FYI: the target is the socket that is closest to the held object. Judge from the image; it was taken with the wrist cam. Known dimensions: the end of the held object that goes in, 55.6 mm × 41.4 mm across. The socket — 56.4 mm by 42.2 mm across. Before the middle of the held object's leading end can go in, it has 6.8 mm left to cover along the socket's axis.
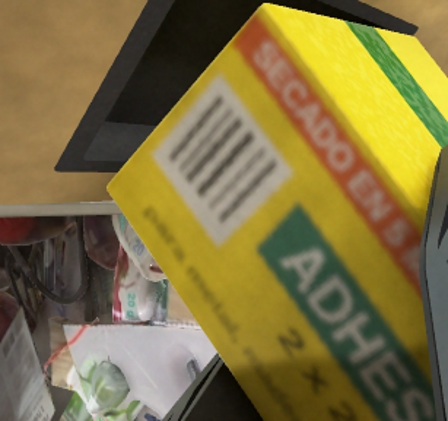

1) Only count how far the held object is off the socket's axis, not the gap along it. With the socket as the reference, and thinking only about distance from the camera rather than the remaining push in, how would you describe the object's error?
Closer to the camera than the target
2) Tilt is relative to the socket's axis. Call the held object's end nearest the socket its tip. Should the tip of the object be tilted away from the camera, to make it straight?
Yes
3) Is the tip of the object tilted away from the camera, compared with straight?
No
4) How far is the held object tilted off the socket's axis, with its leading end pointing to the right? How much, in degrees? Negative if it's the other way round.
-1
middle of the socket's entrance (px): [261, 89]
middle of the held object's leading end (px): [278, 98]
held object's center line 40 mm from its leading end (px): [410, 271]
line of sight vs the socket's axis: 56 degrees
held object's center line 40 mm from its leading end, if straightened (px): [404, 269]
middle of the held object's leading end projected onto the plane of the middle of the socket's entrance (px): [259, 73]
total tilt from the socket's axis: 12 degrees
